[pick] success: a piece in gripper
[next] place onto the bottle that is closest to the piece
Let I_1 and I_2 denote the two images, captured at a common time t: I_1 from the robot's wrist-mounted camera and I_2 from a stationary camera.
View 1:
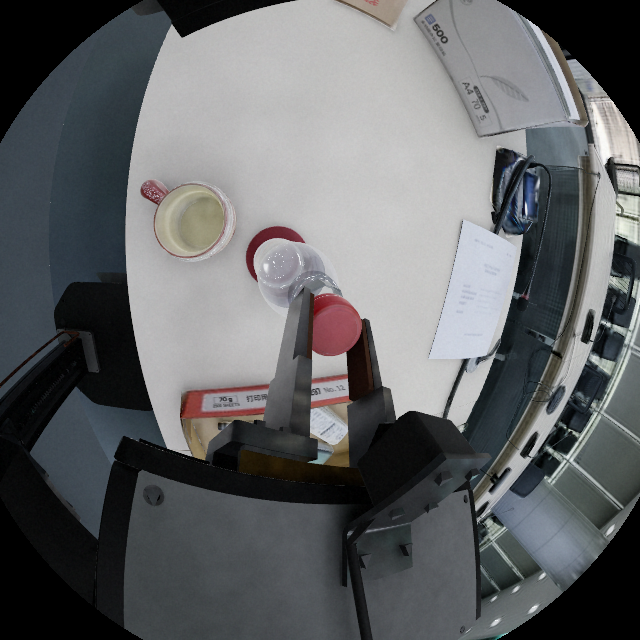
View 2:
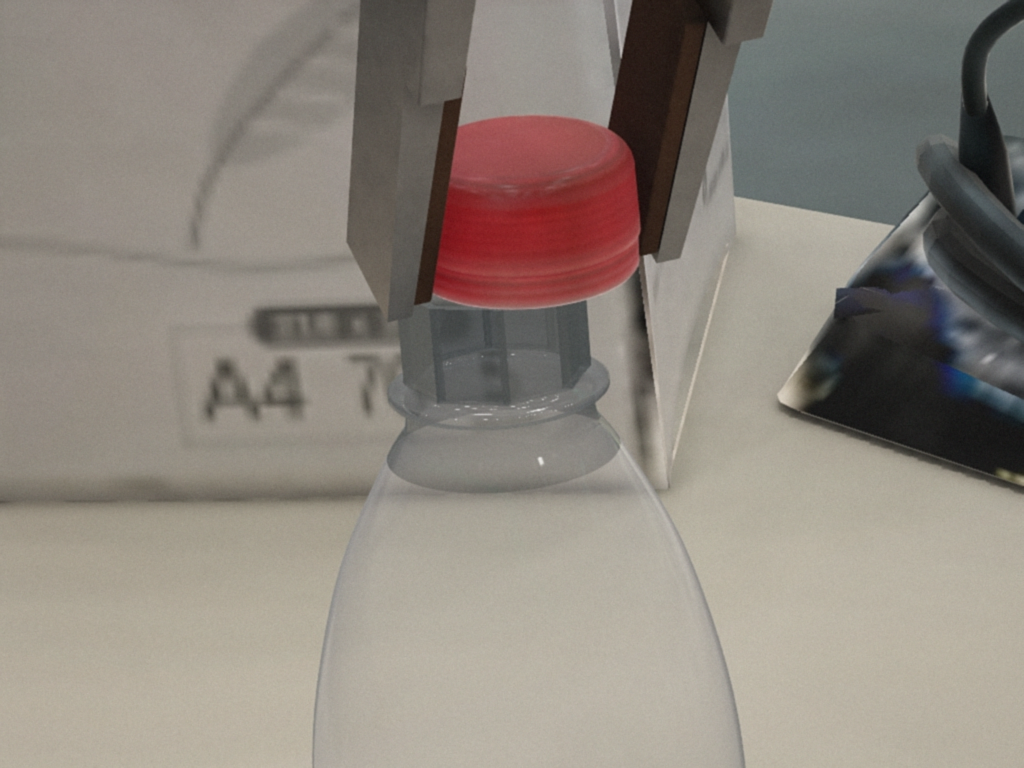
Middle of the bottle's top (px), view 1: (324, 306)
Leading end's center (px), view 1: (326, 318)
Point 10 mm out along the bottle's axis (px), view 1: (329, 311)
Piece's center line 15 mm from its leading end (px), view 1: (333, 330)
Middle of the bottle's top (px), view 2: (490, 281)
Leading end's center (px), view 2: (527, 267)
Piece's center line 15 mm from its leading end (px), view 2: (521, 167)
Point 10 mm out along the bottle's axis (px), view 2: (484, 214)
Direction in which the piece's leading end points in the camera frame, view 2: [0.06, 0.92, 0.40]
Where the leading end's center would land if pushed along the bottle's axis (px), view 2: (528, 286)
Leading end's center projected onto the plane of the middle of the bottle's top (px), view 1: (324, 317)
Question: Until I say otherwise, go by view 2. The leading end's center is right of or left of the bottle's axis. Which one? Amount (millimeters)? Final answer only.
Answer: Right, 5 mm
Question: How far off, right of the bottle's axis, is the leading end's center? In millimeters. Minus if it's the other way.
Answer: 5
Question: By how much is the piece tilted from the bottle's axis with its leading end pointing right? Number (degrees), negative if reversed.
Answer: -1.0
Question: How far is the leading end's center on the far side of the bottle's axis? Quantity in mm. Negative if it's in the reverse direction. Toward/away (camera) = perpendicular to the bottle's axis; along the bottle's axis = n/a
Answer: -4
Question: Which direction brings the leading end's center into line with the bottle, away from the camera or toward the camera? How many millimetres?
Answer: Away, 4 mm
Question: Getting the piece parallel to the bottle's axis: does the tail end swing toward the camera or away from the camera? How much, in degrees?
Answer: Away, 3.9 degrees
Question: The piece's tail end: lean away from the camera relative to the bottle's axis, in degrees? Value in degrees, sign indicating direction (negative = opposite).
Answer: -3.9
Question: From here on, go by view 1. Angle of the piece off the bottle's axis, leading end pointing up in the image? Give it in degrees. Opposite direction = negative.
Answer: 3.2
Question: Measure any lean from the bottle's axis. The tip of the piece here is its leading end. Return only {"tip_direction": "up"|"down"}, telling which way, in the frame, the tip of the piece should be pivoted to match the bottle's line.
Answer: {"tip_direction": "down"}
